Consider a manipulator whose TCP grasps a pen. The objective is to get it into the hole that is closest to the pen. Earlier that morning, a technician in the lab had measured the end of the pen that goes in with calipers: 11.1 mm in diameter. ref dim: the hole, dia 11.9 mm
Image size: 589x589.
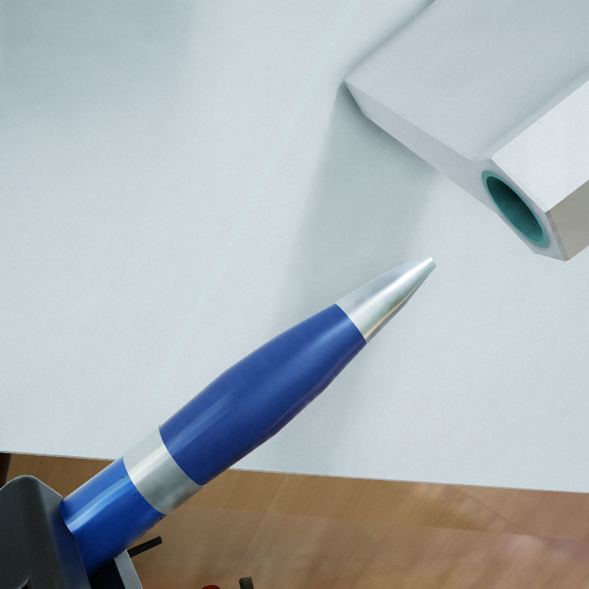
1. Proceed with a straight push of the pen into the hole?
No. Tilt the pen's tail end 9.8 degrees to the far side, pivoting on its leading end. Move the pen 1.5 mm toward the bottom of the picture. Then push it straight in.
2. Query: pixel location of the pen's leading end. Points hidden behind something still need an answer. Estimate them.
(430, 260)
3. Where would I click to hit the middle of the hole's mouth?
(514, 209)
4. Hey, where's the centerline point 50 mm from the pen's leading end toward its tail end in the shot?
(155, 477)
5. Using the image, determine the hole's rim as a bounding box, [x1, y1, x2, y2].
[486, 176, 543, 242]
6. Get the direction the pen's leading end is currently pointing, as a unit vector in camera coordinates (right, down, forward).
[0.79, -0.61, 0.07]
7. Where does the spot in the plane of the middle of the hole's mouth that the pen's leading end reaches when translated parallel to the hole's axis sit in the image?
(507, 201)
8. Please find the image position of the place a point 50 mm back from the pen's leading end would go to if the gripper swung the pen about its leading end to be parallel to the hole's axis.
(170, 461)
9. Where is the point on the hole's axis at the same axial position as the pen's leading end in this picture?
(437, 268)
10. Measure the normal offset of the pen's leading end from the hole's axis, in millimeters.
1.5 mm
